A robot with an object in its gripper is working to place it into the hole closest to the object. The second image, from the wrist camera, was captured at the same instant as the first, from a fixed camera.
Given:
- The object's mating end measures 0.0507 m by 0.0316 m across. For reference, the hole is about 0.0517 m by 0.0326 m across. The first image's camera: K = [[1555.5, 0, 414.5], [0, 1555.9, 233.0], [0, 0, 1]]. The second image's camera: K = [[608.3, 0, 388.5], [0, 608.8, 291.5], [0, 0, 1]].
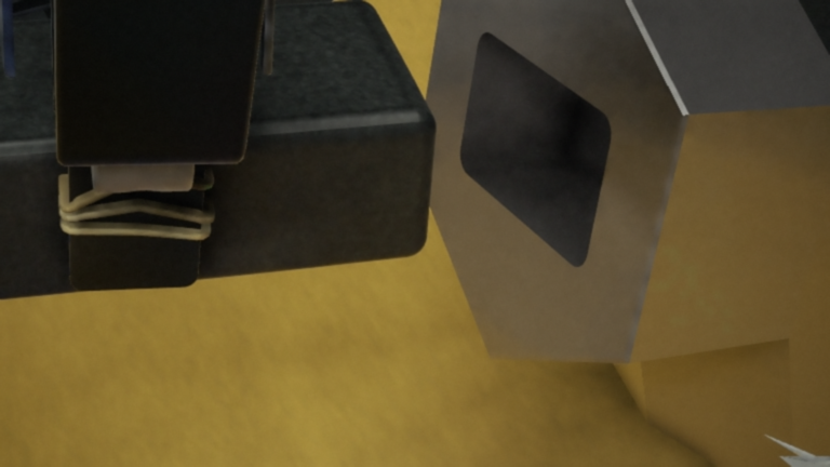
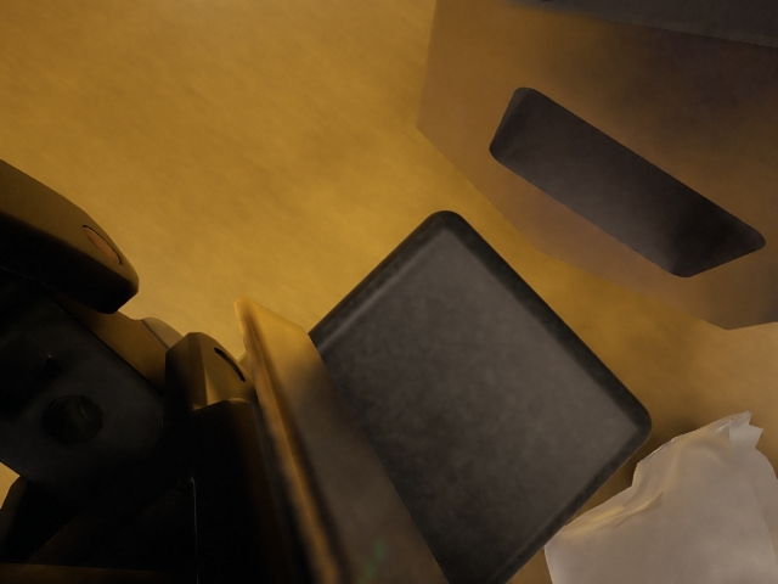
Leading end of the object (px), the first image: [402, 122]
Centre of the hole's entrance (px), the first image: [529, 145]
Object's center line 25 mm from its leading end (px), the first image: [275, 132]
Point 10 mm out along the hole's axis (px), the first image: [488, 148]
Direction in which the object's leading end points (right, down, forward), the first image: [0.96, -0.10, 0.26]
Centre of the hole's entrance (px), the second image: [610, 192]
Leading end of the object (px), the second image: [534, 310]
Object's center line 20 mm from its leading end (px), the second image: [454, 388]
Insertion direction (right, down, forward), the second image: [0.56, -0.81, 0.16]
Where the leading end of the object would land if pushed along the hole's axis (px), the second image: [619, 177]
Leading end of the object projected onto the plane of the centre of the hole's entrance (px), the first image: [533, 114]

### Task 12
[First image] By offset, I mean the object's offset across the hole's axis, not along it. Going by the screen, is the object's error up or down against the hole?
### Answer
The error is up on the screen.

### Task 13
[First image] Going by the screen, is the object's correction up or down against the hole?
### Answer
The correction is down on the screen.

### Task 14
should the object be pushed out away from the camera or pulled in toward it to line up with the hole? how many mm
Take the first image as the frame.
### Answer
pushed out away from the camera, 2 mm

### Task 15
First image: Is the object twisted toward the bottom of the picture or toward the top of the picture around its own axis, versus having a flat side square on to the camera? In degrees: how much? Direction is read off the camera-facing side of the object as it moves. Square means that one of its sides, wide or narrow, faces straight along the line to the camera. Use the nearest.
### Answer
32° down

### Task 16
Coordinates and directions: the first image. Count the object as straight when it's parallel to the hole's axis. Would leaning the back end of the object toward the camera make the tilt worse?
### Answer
No

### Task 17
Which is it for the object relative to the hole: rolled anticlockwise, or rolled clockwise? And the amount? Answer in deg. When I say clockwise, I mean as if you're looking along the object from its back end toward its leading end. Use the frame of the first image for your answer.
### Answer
7° clockwise

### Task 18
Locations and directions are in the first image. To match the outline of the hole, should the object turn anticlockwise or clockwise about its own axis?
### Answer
Anticlockwise

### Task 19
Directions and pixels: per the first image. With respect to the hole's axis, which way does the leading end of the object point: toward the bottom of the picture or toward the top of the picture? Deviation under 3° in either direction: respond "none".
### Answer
none

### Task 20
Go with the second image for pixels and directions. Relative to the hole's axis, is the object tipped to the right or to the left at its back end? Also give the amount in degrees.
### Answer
13° left

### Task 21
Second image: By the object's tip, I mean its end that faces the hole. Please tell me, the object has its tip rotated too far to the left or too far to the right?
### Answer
Too far to the right.

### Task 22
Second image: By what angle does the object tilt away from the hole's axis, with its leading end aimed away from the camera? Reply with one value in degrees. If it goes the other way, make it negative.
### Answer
-5
